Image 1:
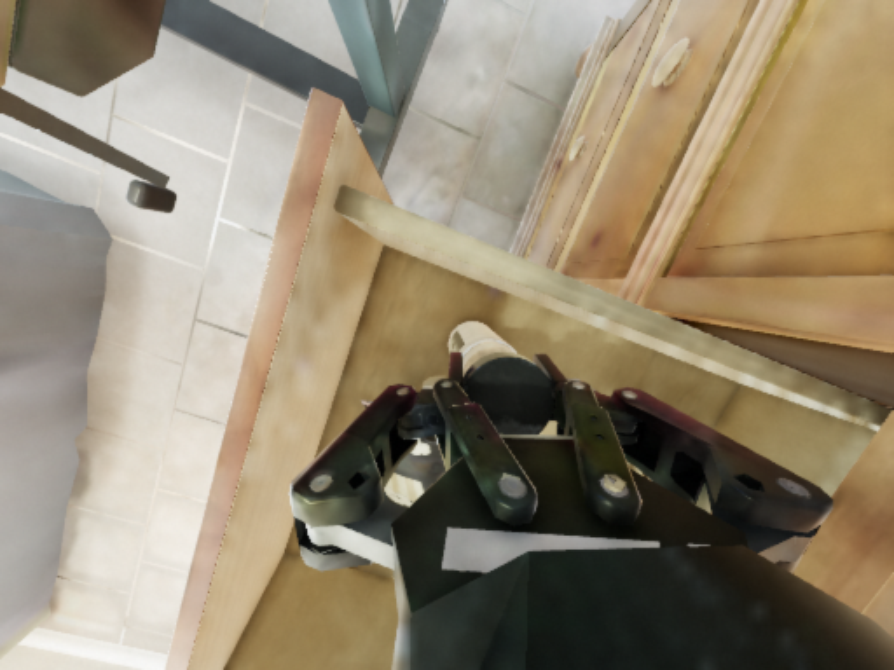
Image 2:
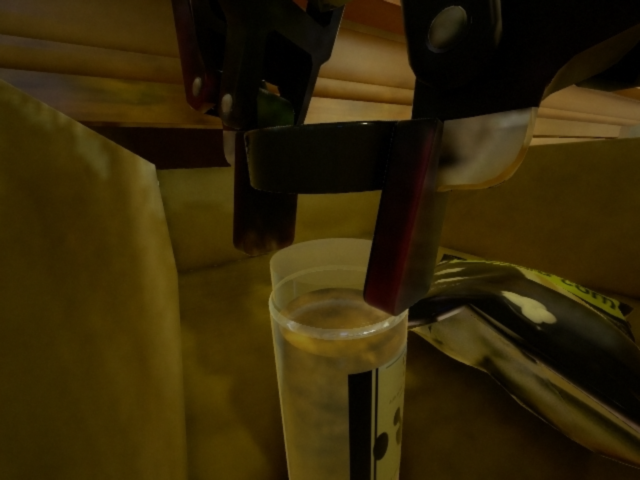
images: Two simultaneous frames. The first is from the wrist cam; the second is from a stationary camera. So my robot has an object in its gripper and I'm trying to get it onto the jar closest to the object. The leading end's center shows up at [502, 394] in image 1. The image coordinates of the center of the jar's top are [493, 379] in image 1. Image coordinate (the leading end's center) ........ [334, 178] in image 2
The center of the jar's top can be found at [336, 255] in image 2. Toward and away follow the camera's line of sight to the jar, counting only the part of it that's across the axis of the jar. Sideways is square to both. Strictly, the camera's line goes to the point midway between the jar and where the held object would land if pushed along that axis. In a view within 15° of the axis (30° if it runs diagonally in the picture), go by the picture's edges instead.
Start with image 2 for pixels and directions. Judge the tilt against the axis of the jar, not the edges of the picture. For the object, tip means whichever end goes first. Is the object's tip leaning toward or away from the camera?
It's leaning away from the camera.
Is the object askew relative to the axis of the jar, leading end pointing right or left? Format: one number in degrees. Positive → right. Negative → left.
0
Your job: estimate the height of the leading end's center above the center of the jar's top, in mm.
22.3 mm
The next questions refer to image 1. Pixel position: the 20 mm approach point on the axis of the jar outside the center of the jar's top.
[502, 392]
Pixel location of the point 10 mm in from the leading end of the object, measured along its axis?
[506, 401]
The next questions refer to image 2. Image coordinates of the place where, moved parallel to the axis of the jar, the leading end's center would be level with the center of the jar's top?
[336, 255]
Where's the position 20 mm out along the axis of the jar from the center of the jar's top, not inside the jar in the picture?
[334, 186]
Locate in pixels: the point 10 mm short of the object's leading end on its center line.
[333, 138]
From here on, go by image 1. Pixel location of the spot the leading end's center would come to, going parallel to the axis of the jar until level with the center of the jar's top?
[493, 378]
